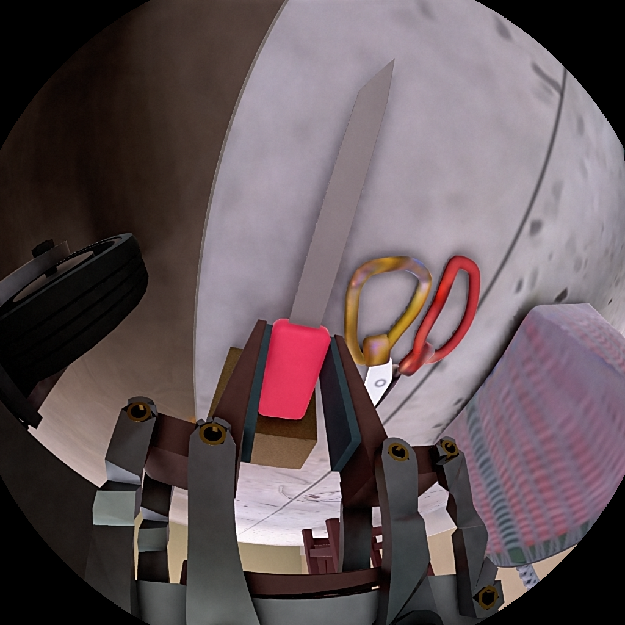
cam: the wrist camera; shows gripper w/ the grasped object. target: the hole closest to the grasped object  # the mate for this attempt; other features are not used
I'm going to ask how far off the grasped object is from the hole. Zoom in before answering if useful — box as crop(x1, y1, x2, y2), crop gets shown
crop(170, 250, 410, 490)
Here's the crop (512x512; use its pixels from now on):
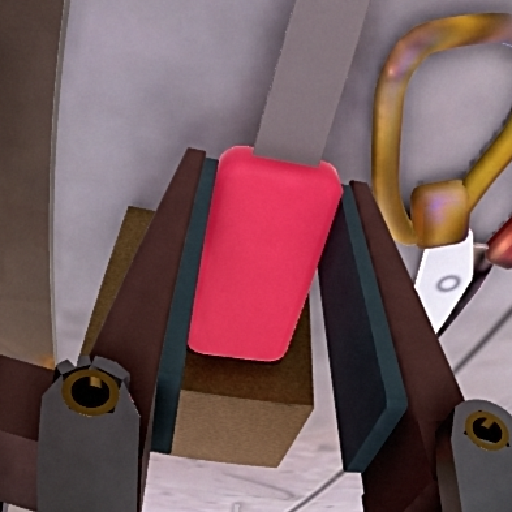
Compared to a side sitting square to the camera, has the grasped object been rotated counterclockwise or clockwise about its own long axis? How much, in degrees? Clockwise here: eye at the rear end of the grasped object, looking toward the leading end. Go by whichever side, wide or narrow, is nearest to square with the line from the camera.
12° counterclockwise
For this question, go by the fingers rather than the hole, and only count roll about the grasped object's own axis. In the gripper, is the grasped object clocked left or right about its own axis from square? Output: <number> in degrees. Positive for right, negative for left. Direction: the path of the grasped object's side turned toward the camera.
3
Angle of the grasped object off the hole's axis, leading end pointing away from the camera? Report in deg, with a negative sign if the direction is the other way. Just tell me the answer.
-9
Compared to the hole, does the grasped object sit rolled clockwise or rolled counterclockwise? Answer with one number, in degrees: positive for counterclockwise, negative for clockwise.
3
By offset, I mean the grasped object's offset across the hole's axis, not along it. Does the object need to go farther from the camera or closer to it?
Farther from the camera, by 6.5 mm.
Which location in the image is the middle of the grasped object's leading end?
[233, 346]
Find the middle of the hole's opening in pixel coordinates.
[234, 342]
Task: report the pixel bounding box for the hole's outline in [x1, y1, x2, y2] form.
[182, 317, 282, 366]
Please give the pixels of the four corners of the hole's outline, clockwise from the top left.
[188, 317], [282, 331], [282, 366], [182, 352]
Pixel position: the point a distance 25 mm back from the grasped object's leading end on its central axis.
[252, 278]
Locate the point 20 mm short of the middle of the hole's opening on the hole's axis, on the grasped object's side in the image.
[245, 301]
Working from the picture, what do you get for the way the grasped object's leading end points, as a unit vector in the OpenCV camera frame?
[-0.26, 0.89, 0.38]
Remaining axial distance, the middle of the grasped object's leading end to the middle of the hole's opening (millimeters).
7.4 mm
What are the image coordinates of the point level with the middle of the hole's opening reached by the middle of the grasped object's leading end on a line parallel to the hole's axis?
[229, 360]
